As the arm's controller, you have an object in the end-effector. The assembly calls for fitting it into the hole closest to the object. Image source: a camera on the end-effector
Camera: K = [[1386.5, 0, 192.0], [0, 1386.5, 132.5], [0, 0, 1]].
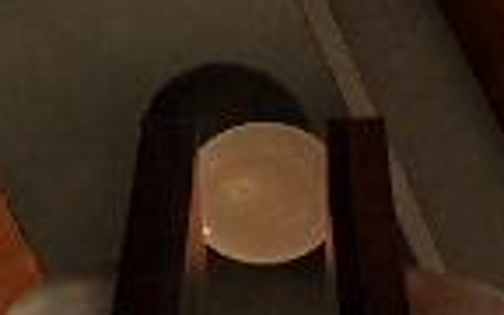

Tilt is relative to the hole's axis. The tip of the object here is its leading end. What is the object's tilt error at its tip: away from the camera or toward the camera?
The tip is off by 19° toward the camera.
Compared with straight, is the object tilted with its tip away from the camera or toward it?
It's tilted with its tip toward the camera.
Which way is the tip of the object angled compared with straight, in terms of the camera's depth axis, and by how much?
Toward the camera, 19°
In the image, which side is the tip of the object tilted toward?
Left
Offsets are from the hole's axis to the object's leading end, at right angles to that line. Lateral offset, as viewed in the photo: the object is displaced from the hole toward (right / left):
Right
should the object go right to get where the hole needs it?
no
